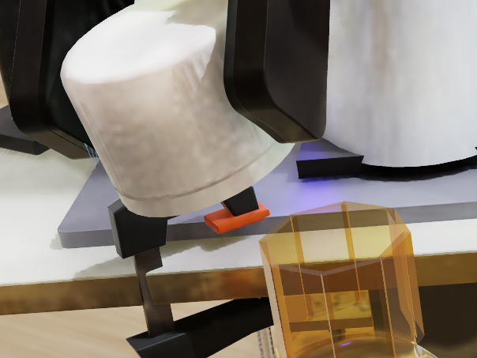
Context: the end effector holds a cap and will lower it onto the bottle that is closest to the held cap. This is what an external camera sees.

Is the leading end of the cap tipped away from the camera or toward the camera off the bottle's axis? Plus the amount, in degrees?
4° away
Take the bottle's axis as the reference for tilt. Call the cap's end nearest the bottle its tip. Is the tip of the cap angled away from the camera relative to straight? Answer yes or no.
yes
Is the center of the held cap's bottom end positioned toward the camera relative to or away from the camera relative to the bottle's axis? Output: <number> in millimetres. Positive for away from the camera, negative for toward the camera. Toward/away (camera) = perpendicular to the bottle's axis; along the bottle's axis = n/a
-4
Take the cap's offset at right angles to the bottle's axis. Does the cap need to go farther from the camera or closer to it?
Farther from the camera, by 4 mm.
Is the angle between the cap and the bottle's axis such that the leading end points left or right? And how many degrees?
13° right
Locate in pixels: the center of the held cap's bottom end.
(210,157)
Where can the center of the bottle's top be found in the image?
(333,236)
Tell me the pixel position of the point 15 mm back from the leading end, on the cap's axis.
(172,81)
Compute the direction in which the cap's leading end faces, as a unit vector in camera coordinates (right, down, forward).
[0.32, 0.80, 0.50]
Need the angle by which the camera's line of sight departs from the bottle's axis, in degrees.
62
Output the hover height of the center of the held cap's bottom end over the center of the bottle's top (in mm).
20
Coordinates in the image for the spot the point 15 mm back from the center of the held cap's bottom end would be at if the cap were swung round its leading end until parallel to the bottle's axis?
(194,73)
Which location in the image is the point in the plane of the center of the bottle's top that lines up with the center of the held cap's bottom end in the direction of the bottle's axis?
(232,265)
